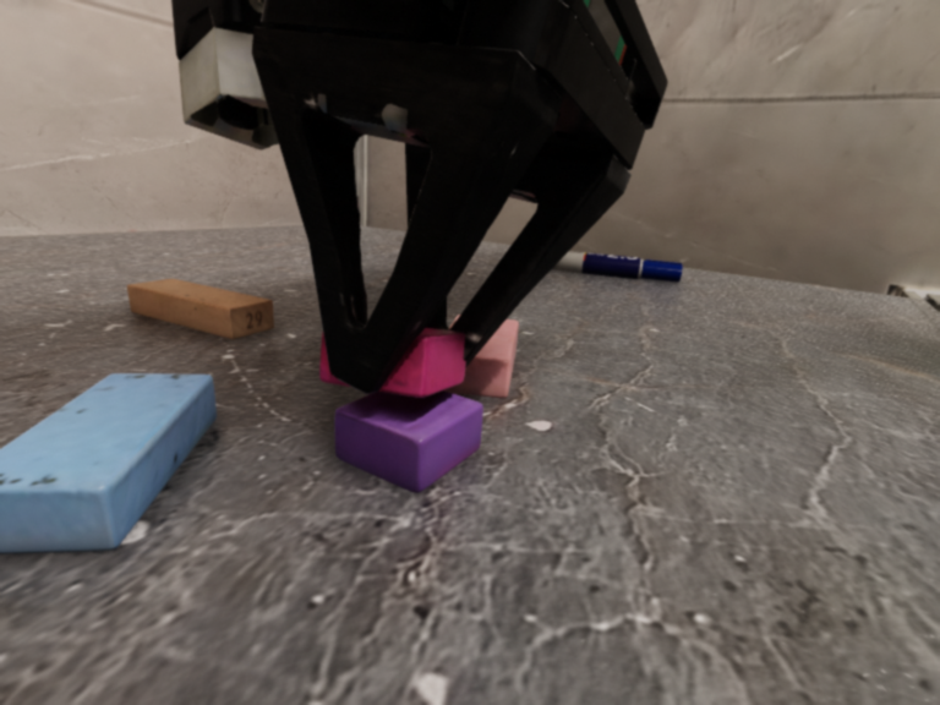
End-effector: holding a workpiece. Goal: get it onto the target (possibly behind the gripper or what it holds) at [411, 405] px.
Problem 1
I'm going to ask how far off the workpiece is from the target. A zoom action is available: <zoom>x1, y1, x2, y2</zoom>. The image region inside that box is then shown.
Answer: <zoom>240, 280, 520, 560</zoom>
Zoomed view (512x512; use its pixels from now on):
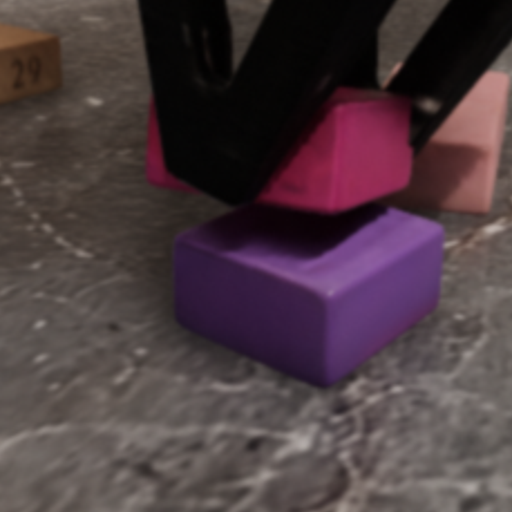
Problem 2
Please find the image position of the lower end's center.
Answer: (284,187)
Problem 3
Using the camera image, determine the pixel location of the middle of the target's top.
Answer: (313,227)
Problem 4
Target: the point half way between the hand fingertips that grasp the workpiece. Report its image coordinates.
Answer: (287,171)
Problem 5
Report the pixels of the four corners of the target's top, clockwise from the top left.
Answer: (168,233), (301,176), (448,222), (330,295)
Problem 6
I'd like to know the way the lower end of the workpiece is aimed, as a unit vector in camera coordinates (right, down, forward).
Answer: [-0.09, 0.99, 0.11]
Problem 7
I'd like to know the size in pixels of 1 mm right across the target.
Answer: 6.7
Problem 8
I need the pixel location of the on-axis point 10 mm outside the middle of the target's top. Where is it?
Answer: (315,165)
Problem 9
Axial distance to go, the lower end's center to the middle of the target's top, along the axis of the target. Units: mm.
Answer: 4.8 mm
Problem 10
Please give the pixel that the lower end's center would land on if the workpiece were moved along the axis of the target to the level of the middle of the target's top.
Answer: (284,216)
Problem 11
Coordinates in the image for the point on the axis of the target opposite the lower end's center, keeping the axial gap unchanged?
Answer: (314,198)
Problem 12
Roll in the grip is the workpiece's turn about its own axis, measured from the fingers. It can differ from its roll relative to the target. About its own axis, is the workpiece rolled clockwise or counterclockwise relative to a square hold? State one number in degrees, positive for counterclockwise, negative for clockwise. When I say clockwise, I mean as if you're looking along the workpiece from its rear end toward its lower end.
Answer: 10.7
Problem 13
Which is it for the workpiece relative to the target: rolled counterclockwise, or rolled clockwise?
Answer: counterclockwise
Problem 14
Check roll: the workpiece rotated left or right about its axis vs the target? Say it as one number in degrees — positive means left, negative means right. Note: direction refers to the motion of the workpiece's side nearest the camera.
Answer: -12.0
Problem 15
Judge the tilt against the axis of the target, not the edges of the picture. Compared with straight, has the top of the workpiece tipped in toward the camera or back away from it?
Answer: It has tipped 12.0 degrees back away from the camera.
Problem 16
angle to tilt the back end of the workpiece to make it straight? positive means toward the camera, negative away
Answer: +12.0°
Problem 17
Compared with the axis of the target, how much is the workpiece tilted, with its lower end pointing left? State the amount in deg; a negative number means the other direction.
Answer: 2.7
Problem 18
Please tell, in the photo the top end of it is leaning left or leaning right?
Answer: right
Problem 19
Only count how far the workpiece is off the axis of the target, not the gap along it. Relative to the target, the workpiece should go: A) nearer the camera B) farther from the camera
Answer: A
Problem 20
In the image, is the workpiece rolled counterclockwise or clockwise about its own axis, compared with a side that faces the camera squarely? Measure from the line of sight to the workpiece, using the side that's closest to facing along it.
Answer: clockwise
